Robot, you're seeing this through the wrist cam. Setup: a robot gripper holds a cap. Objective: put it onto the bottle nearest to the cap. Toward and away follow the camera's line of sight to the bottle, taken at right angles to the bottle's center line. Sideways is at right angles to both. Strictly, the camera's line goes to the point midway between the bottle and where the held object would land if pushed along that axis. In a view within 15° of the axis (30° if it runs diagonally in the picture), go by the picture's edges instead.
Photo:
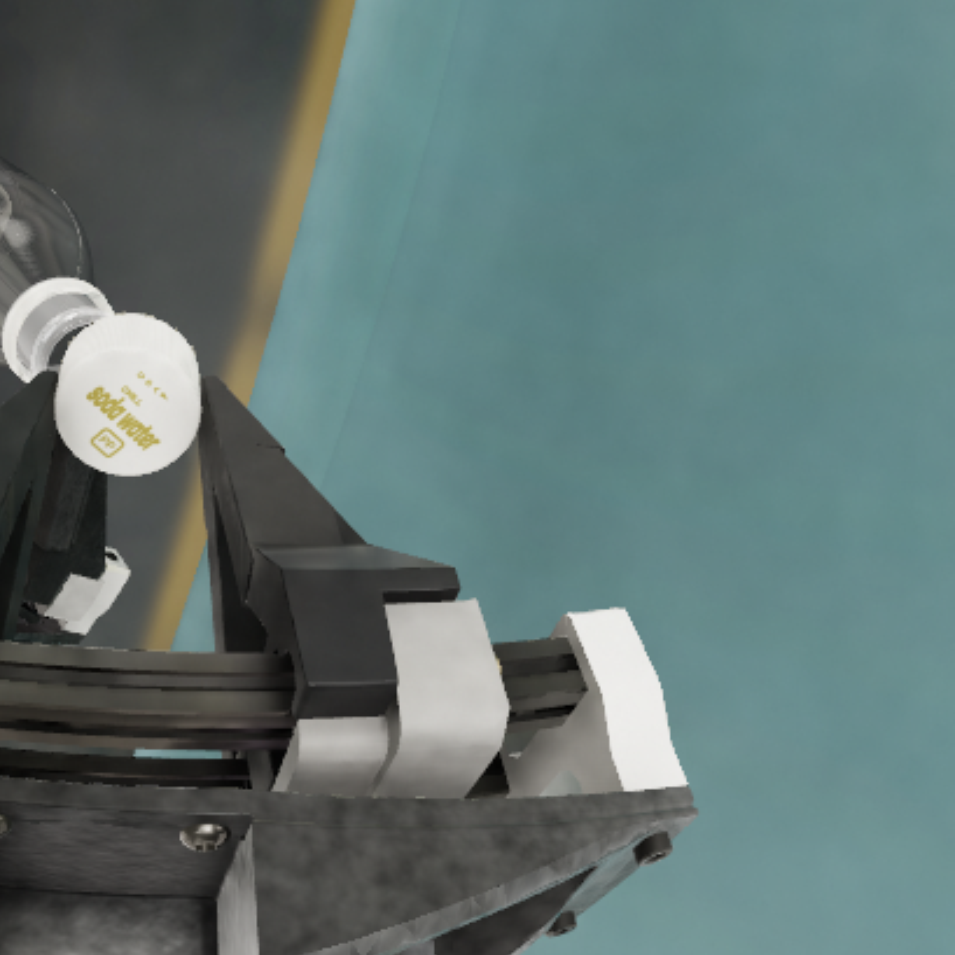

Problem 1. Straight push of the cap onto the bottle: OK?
No. Tilt the cap's tail end 20° to the right and 17° away from the viewer, pivoting on its leading end. Move the cap 5.0 mm to the left and 6.0 mm away from the viewer. Then guide it straight on.
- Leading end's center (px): [129, 376]
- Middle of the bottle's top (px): [88, 365]
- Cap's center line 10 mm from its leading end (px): [128, 397]
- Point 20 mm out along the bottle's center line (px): [120, 399]
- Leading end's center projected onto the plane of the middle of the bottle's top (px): [88, 336]
